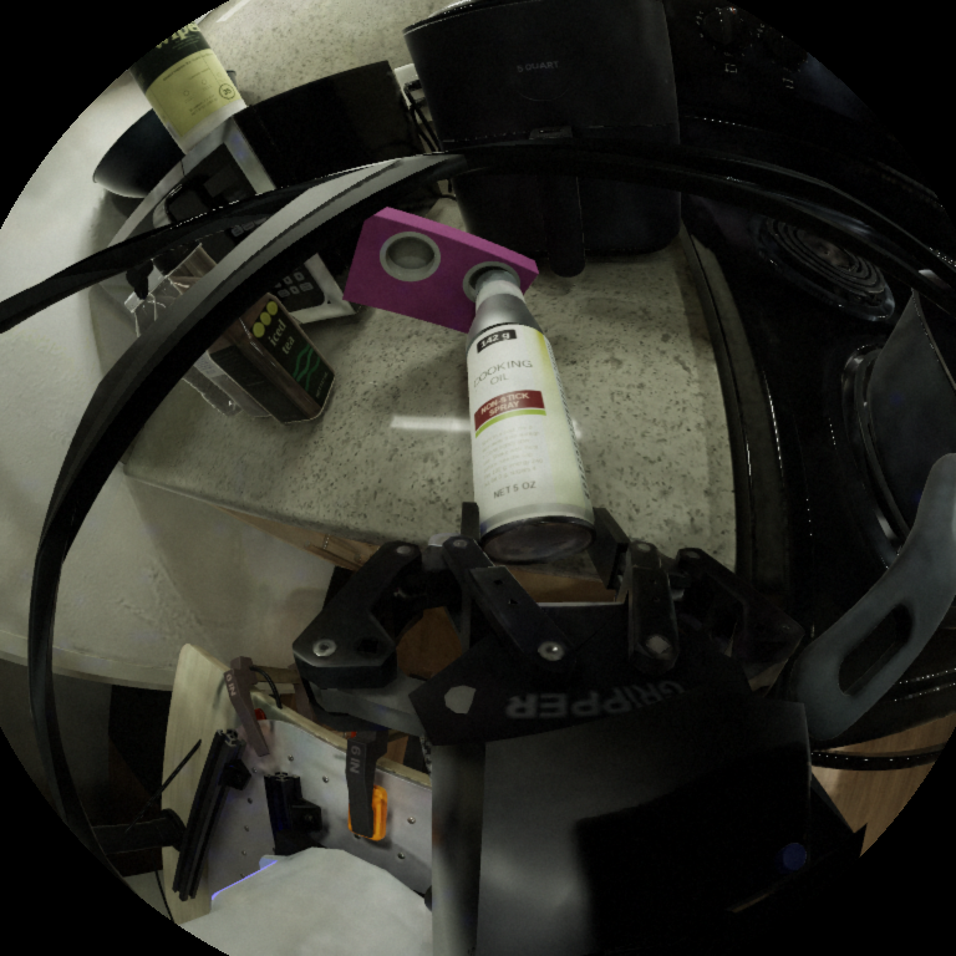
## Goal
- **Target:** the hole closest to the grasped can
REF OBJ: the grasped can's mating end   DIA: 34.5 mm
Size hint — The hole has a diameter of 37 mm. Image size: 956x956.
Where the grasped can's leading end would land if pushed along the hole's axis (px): (496, 286)
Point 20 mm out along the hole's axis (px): (493, 299)
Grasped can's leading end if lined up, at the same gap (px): (491, 285)
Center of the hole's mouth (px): (491, 284)
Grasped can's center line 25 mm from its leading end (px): (499, 302)
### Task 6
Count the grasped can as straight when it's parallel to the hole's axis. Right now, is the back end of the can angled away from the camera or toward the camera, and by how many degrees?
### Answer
Toward the camera, 4 degrees
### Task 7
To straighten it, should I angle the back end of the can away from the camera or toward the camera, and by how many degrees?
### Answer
Away from the camera, 4 degrees
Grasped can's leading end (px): (496, 286)
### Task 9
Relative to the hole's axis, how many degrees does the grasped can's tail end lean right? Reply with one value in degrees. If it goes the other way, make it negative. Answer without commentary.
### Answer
+1
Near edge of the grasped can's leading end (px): (494, 268)
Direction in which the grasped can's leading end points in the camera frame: [-0.05, -0.86, 0.51]
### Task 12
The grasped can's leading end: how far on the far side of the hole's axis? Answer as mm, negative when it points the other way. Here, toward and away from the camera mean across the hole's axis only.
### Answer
+2
